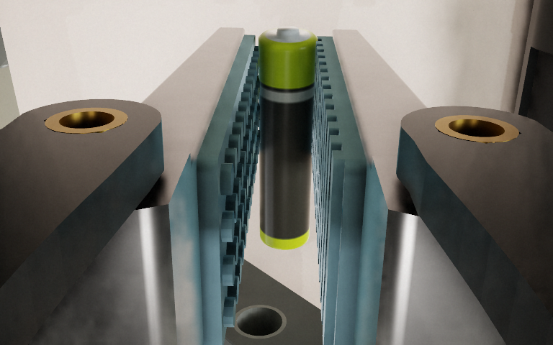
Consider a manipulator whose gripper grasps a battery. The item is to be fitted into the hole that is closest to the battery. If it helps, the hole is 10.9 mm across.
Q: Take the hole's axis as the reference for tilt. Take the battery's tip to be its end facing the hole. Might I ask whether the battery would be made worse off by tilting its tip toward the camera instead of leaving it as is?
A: No
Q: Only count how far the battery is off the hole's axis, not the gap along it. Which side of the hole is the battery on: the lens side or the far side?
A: the lens side
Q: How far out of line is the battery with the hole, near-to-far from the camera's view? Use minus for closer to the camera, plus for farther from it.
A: -9.4 mm
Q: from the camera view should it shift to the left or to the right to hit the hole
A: to the left
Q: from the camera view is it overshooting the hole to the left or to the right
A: to the right
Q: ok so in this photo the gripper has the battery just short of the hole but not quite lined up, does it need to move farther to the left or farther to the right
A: farther to the left
